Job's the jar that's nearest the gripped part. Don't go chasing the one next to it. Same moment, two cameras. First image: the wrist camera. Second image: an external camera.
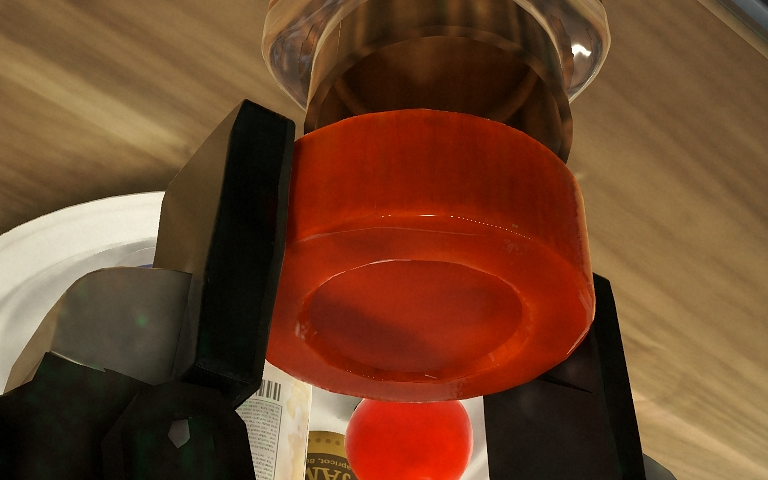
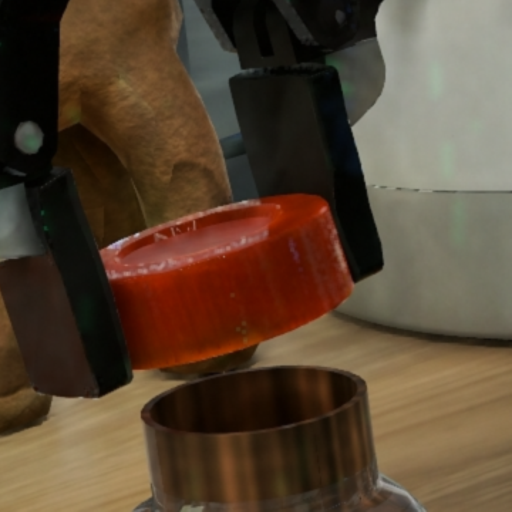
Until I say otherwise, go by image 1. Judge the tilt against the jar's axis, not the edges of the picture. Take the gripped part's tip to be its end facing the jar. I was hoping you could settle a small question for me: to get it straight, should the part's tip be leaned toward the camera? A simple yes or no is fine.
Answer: No
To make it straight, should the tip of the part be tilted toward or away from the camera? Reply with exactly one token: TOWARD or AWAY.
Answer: AWAY
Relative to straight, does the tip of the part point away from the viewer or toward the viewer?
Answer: toward
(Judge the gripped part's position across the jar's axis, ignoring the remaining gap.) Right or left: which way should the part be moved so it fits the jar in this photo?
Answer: right
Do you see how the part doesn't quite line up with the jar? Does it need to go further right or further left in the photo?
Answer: It needs to go further right.
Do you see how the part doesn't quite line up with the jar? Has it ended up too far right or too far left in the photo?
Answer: It's ended up too far left.
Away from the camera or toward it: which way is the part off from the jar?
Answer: away
